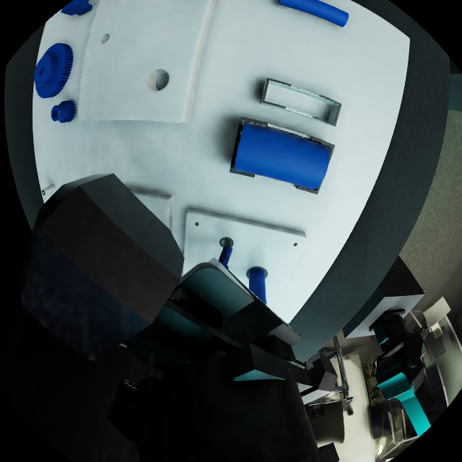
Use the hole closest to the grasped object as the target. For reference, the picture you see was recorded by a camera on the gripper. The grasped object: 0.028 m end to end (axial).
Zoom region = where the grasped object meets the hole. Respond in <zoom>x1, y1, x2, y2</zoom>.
<zoom>180, 210, 280, 310</zoom>
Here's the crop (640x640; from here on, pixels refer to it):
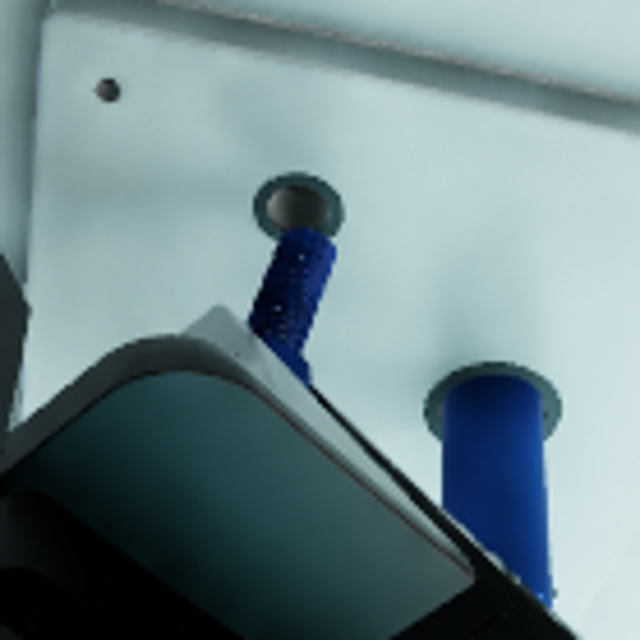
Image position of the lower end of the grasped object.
(307, 248)
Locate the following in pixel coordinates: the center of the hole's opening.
(298, 211)
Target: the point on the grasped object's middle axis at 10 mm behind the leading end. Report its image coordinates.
(287, 302)
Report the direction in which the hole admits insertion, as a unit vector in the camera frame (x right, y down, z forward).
[0.09, -0.54, 0.83]
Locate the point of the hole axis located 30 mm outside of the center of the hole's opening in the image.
(273, 357)
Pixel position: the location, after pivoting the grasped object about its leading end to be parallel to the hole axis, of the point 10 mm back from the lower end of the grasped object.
(300, 296)
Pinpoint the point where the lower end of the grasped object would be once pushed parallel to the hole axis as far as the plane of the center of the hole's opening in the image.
(314, 207)
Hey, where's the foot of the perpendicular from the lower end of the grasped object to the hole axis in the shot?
(291, 251)
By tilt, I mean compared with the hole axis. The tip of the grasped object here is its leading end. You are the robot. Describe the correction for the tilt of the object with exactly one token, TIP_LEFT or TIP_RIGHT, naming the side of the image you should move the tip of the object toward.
TIP_LEFT
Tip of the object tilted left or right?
Right
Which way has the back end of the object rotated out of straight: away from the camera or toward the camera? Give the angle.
Away from the camera, 10°
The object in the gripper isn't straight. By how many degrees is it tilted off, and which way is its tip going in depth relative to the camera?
10°, tip toward the camera
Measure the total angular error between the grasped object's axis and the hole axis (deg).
13 deg
